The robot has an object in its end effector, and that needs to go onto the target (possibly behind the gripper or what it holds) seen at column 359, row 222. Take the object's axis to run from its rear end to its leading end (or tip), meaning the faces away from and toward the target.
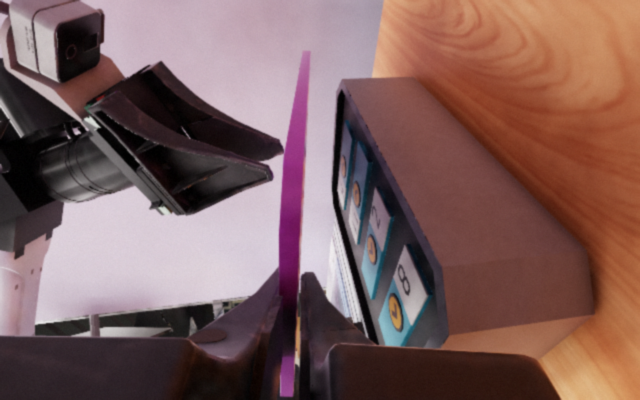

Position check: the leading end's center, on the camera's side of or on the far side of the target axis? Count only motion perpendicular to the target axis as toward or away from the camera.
camera's side
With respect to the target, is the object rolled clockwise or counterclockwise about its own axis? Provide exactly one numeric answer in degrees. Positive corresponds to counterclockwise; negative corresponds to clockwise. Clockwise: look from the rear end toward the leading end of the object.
7
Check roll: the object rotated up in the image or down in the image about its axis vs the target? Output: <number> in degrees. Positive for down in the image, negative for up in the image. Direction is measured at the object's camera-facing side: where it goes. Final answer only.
-7
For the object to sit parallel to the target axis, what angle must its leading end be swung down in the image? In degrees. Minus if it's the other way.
-8
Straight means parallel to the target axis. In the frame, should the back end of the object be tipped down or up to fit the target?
down
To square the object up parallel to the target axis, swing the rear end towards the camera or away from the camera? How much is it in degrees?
4 degrees towards
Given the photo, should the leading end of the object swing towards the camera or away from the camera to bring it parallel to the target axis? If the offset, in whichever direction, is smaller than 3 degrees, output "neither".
away
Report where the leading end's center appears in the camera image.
(303, 188)
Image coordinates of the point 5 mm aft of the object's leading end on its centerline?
(296, 187)
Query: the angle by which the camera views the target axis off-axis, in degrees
76
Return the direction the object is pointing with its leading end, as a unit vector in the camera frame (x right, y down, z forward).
[1.00, 0.05, 0.05]
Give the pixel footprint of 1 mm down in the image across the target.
1.5
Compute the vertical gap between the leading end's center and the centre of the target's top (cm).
3.62
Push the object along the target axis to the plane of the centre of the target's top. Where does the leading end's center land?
(359, 183)
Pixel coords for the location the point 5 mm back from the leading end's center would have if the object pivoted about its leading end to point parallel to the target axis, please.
(296, 188)
